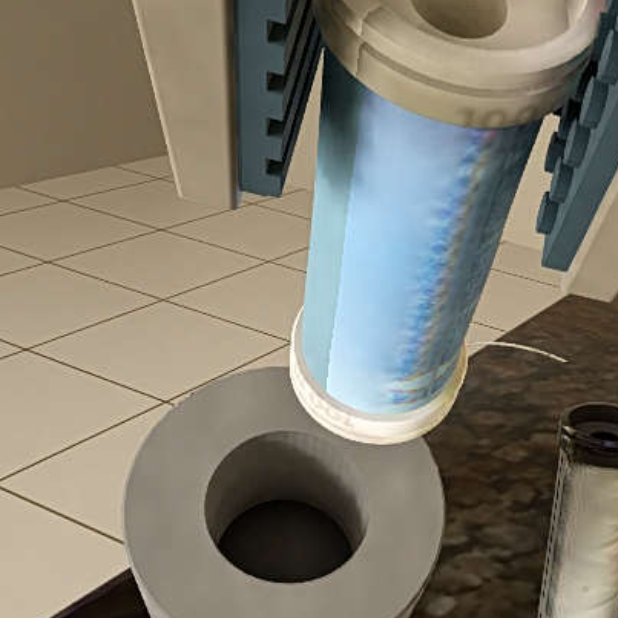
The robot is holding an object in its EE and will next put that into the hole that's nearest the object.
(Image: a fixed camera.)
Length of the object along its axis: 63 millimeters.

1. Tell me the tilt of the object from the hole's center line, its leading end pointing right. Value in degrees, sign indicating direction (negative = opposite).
0

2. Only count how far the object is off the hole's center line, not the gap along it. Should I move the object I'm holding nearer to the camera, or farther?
I should move it nearer.

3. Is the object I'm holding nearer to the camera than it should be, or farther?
It's farther than it should be.

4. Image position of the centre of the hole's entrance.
(289, 504)

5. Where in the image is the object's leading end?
(376, 369)

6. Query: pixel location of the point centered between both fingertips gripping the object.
(430, 124)

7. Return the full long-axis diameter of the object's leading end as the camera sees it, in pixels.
170 px

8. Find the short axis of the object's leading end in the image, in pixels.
146 px

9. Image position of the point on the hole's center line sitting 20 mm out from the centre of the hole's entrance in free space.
(293, 450)

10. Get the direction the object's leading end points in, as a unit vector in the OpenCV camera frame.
[-0.23, 0.40, 0.88]

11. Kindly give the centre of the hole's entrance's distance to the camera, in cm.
14.9 cm

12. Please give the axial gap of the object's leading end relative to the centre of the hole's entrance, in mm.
30.8 mm

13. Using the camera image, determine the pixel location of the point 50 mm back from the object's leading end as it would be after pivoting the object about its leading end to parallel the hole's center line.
(442, 70)

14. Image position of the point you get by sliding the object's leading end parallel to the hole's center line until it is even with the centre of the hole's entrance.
(355, 464)
